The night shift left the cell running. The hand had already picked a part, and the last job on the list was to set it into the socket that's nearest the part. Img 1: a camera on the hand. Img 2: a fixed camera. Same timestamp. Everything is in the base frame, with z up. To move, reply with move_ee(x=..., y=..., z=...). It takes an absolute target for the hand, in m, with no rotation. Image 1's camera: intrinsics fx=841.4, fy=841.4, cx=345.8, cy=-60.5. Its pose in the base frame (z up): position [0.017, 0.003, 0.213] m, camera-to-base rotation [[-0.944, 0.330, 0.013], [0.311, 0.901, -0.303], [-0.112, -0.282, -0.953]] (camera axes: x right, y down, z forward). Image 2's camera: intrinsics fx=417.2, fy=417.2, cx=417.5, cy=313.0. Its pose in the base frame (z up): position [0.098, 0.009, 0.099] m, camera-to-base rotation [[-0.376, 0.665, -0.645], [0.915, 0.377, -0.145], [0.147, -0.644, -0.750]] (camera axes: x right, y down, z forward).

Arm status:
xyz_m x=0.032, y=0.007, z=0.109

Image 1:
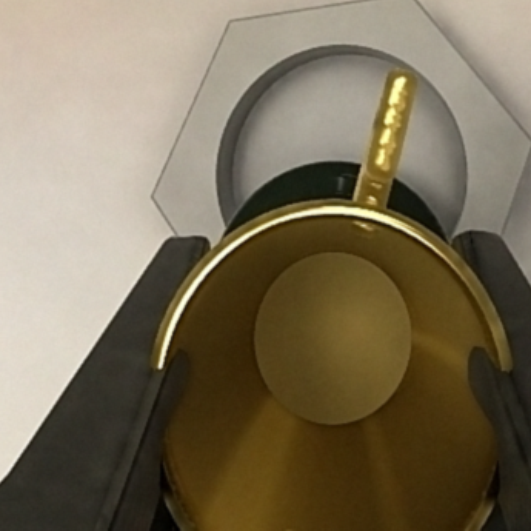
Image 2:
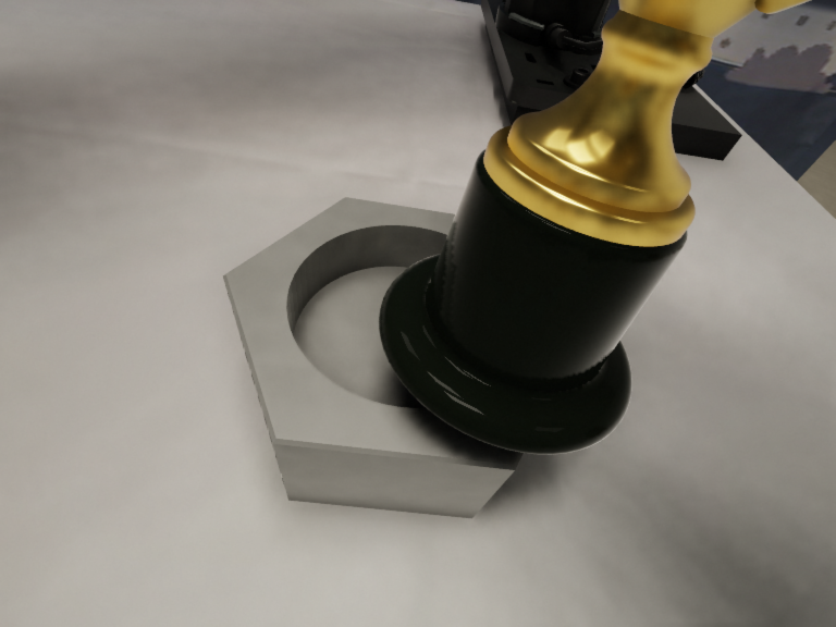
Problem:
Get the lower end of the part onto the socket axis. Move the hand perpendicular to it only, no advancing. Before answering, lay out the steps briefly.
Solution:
Now at x=0.032, y=0.007, z=0.109
Move by x=-0.007, y=-0.021, z=0.000
x: 0.032 - 0.007 = 0.025
y: 0.007 - 0.021 = -0.014
z: 0.109 + 0.000 = 0.109
Answer: move_ee(x=0.025, y=-0.014, z=0.109)
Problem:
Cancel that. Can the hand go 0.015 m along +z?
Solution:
move_ee(x=0.032, y=0.007, z=0.124)
